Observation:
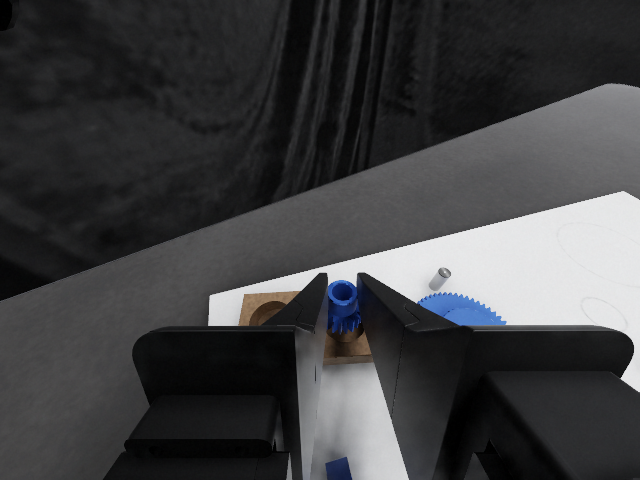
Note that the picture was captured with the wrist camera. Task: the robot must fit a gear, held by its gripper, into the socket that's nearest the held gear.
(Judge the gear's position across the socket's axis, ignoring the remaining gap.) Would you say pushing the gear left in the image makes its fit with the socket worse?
Yes

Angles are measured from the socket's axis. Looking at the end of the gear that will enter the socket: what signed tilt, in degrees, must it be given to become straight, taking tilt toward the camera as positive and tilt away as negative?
-12°

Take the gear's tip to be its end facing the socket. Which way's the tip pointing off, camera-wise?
Toward the camera.
